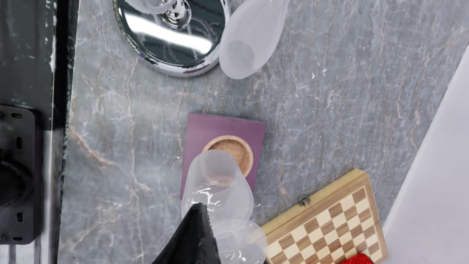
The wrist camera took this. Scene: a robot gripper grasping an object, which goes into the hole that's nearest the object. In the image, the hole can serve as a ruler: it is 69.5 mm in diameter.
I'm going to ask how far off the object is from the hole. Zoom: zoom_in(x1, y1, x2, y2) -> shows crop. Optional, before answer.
zoom_in(140, 84, 320, 264)
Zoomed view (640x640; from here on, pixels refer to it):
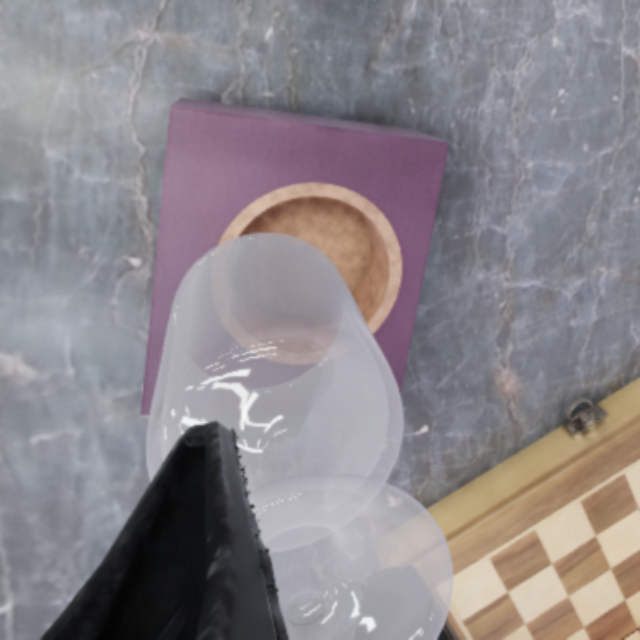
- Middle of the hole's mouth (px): [309, 276]
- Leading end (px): [262, 315]
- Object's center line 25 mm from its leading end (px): [267, 350]
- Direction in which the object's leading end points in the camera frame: [-0.21, -0.22, 0.95]
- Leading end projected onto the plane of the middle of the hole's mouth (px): [260, 299]

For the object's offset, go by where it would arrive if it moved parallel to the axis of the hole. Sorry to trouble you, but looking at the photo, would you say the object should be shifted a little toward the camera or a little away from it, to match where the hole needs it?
toward

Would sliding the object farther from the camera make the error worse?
Yes

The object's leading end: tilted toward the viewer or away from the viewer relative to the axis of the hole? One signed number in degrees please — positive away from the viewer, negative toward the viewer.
-1
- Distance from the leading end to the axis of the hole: 22.3 mm
